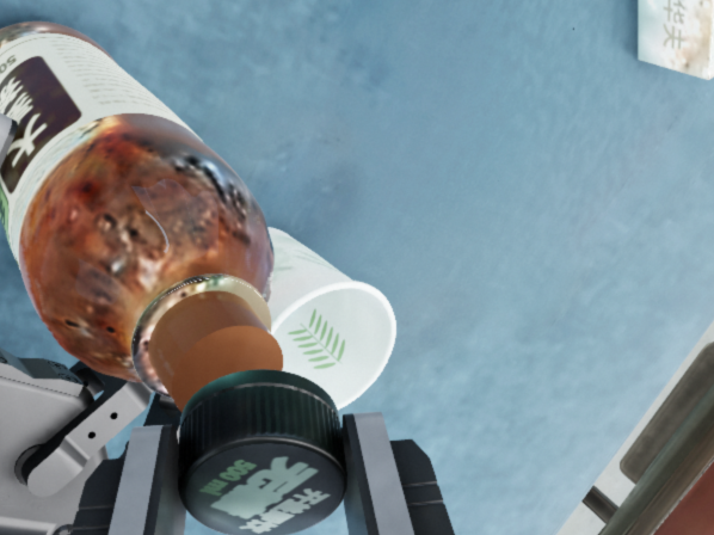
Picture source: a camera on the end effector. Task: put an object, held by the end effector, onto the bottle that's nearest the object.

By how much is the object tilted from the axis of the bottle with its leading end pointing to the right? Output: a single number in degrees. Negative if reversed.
23

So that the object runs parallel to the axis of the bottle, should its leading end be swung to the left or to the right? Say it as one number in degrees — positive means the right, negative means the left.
-23
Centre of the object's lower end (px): [260, 425]
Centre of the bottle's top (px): [229, 376]
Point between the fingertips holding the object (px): [262, 480]
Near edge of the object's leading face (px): [229, 373]
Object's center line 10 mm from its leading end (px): [261, 466]
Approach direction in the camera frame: [-0.46, -0.52, 0.72]
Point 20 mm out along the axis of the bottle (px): [267, 435]
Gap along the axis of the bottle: 16 mm
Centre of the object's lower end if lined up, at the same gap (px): [259, 424]
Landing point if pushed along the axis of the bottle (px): [230, 377]
